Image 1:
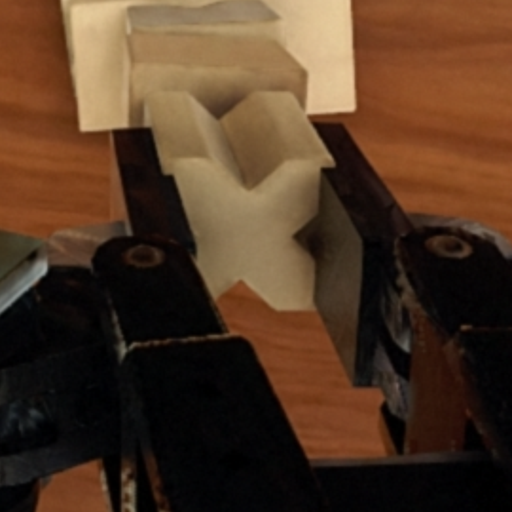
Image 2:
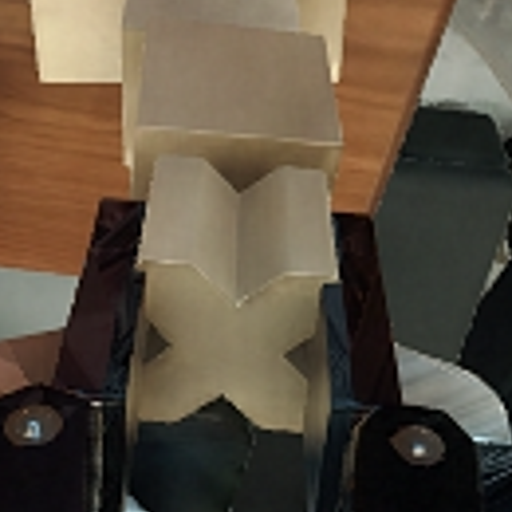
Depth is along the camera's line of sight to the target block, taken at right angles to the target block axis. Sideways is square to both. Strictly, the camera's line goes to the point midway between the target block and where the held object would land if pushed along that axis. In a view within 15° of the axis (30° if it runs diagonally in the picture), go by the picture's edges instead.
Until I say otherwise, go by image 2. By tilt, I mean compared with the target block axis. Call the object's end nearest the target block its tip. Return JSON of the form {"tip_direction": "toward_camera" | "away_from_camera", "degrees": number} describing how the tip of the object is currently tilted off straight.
{"tip_direction": "away_from_camera", "degrees": 10}

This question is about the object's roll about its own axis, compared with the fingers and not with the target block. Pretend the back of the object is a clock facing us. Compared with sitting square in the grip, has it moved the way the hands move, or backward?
It has moved the way the hands move, 2°.

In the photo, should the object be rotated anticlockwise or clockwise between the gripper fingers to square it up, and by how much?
It should be rotated 2° anticlockwise between the fingers.

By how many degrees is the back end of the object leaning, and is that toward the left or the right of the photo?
2°, toward the left.

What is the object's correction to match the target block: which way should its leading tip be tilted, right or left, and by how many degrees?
Left, 2 degrees

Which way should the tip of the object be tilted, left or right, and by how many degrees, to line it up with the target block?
Left, 2 degrees
